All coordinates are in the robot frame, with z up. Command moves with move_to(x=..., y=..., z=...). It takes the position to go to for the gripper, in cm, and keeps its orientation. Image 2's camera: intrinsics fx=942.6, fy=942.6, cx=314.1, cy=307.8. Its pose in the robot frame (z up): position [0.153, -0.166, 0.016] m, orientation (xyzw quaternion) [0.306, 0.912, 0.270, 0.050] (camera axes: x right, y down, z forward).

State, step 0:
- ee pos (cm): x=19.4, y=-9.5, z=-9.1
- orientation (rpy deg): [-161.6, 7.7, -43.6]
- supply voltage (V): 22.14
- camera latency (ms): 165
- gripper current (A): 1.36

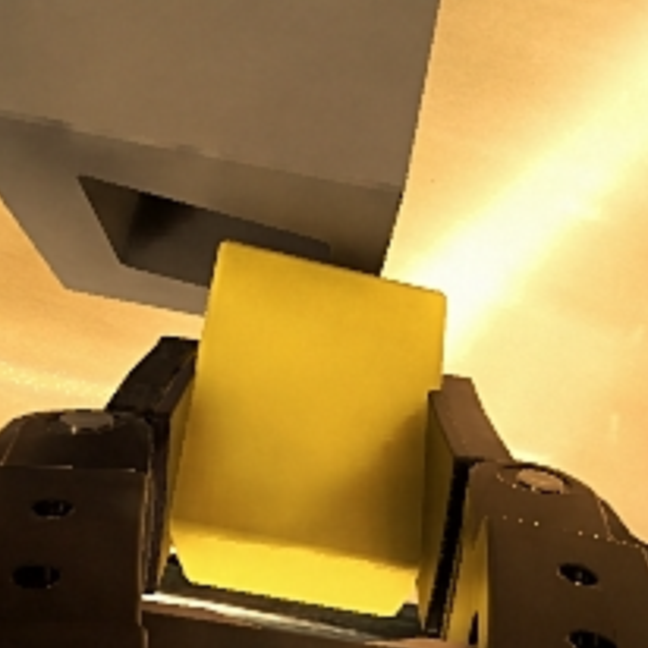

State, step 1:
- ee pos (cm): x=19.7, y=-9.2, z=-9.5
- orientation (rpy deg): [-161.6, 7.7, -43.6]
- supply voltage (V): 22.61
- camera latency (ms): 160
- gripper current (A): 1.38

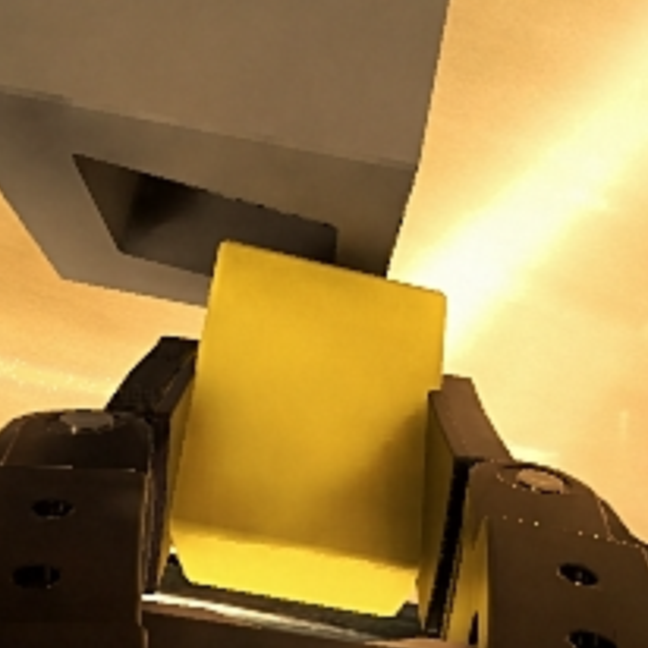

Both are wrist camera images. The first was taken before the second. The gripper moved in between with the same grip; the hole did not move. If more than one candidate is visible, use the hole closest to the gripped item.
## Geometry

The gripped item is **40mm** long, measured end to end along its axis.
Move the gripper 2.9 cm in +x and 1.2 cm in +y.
move_to(x=22.6, y=-8.0, z=-9.5)
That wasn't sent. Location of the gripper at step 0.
x=19.4, y=-9.5, z=-9.1
